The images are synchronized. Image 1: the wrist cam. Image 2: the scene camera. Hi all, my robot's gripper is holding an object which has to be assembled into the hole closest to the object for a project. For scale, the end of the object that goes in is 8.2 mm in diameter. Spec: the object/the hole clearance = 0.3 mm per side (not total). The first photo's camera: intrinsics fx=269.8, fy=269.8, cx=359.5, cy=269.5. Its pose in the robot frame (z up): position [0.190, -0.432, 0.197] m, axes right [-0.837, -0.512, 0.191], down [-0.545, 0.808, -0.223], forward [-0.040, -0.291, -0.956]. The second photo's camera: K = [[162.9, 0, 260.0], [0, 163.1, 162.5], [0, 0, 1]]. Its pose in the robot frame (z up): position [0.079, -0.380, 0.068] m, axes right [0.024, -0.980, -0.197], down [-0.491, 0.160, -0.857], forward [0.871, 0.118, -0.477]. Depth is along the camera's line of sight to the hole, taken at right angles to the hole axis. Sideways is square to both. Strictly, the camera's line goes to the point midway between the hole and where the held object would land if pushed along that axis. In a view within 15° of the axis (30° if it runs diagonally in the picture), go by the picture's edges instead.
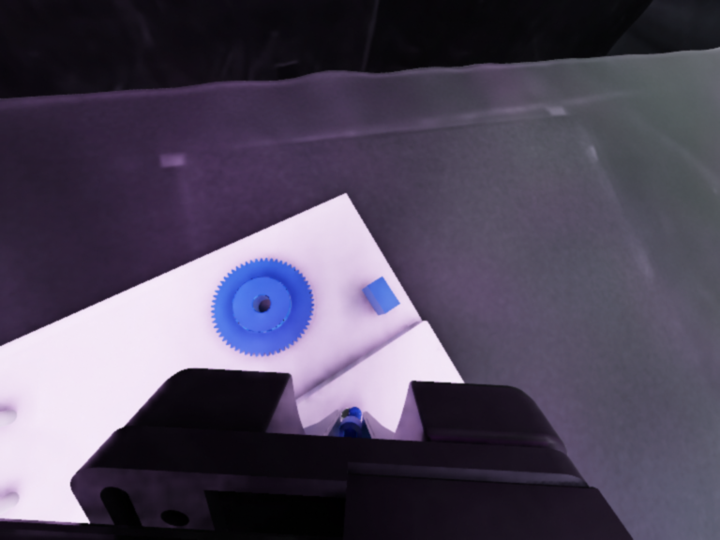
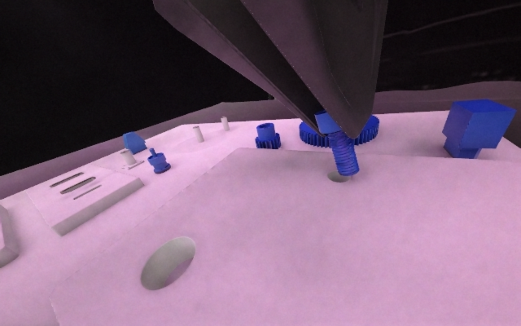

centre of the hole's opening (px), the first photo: [348, 416]
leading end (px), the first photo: [354, 413]
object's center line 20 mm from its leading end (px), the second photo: [336, 127]
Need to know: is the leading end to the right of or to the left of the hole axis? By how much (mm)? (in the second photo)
right, 3.8 mm
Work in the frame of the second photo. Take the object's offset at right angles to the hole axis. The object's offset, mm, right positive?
3.8 mm
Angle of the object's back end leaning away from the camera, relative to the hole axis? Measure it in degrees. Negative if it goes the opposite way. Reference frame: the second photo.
5
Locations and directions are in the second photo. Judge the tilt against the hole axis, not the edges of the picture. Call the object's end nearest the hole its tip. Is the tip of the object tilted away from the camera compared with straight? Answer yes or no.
no
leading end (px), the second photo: [348, 171]
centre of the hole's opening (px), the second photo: [338, 175]
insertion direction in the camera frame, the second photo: [0.20, 0.86, 0.48]
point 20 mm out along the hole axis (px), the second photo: [340, 133]
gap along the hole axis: 2.9 mm
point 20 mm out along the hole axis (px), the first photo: [354, 427]
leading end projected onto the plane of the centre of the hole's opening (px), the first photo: [354, 412]
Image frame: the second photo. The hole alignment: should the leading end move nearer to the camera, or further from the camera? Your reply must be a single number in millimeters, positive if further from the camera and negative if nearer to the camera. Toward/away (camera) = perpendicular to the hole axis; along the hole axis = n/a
0.1
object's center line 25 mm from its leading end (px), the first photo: [350, 433]
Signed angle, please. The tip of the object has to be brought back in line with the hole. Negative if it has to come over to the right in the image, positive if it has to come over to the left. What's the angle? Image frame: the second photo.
16°
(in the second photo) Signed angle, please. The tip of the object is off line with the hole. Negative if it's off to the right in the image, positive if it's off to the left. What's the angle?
-16°
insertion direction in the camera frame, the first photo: [-0.19, 0.22, 0.96]
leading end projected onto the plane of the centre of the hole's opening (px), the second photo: [348, 176]
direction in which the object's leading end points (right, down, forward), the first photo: [0.08, 0.14, 0.99]
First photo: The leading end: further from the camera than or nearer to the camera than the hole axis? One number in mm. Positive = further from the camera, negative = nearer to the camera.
-0.1
